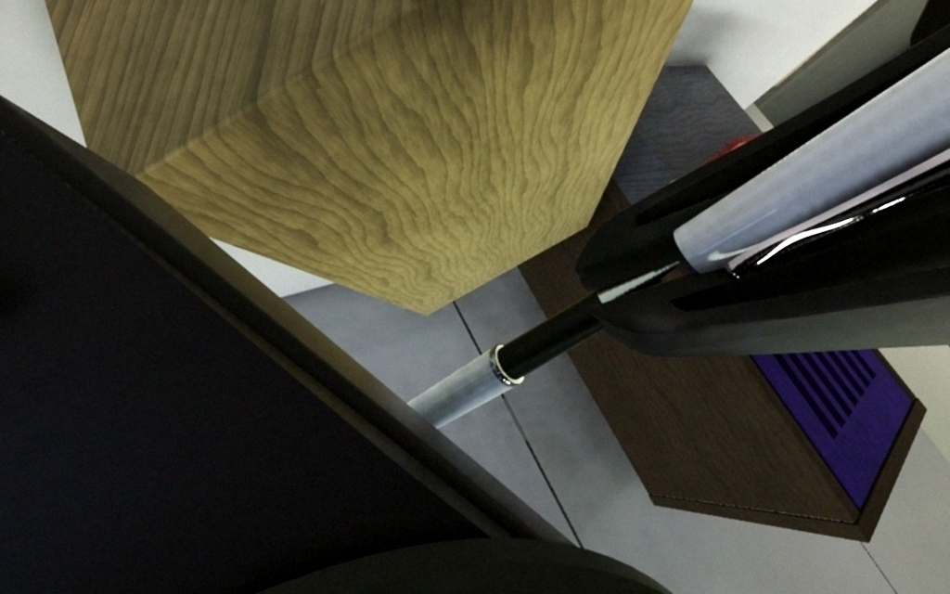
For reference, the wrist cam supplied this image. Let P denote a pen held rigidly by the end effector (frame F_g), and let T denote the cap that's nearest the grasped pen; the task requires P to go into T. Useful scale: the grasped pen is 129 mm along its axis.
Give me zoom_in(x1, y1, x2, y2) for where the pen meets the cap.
zoom_in(520, 160, 730, 370)
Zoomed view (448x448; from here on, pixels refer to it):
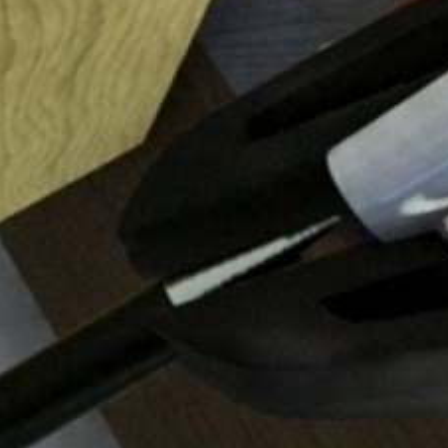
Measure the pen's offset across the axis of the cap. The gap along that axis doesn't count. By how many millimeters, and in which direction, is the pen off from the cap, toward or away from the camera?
1 mm toward the camera
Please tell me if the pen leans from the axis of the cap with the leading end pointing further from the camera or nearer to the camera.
Further
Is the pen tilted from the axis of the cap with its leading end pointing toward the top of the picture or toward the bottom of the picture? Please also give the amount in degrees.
0°
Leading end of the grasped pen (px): [341, 217]
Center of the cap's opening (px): [371, 199]
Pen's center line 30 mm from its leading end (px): [23, 405]
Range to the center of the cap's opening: 6.2 cm
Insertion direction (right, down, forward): [0.52, -0.48, -0.71]
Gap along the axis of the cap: 2 mm
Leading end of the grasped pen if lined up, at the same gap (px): [343, 215]
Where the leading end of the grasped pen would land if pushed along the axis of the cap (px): [368, 201]
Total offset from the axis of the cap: 1 mm
